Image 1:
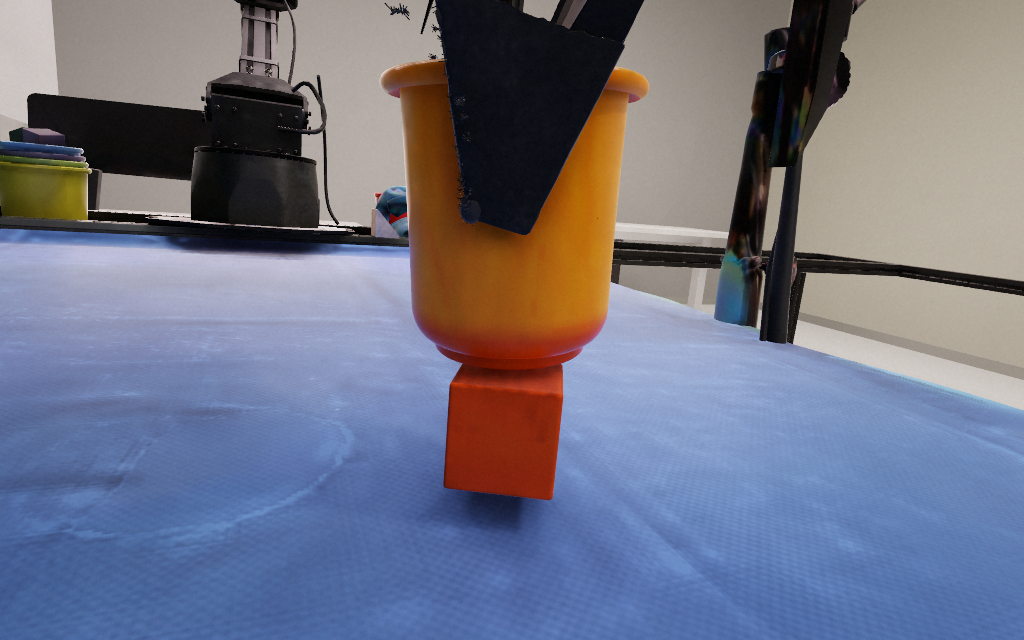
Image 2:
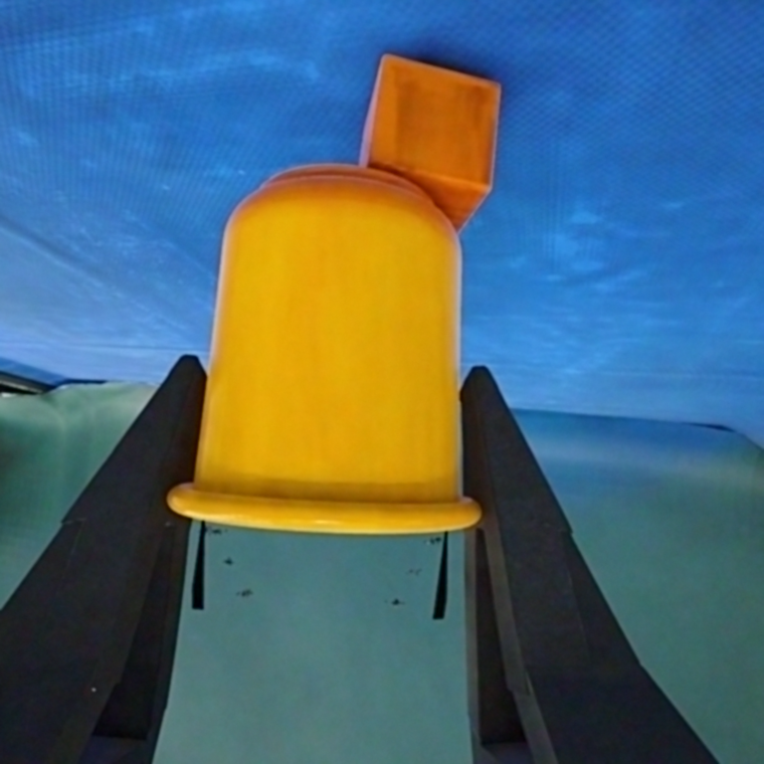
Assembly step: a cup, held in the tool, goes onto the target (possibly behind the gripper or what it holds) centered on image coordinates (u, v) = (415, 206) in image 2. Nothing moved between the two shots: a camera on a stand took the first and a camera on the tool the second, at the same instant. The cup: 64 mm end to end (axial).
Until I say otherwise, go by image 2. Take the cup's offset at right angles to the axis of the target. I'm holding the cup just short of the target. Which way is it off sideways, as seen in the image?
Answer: Left.
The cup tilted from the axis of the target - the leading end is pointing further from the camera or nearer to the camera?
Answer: nearer
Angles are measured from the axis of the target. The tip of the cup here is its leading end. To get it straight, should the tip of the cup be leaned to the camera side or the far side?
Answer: Lean it 4° to the far side.
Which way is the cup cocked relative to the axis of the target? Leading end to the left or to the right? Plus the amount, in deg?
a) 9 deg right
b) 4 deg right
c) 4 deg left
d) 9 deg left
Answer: c
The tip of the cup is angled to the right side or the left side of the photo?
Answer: It is angled to the left side.
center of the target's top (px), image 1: (510, 371)
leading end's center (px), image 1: (509, 343)
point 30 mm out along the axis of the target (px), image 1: (521, 243)
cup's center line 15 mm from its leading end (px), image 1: (510, 287)
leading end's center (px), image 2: (347, 209)
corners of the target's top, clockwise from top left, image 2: (366, 161), (493, 189), (454, 242), (349, 221)
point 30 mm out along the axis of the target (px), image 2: (400, 338)
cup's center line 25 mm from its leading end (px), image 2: (339, 323)
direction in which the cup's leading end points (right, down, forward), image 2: [0.05, -0.99, 0.14]
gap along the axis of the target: 3.0 mm
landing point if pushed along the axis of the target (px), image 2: (349, 197)
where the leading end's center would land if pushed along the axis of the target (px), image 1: (508, 355)
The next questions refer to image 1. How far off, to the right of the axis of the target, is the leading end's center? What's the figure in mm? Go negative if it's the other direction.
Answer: -1.0
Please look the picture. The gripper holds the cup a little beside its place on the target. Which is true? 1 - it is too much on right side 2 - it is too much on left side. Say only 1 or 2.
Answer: 2
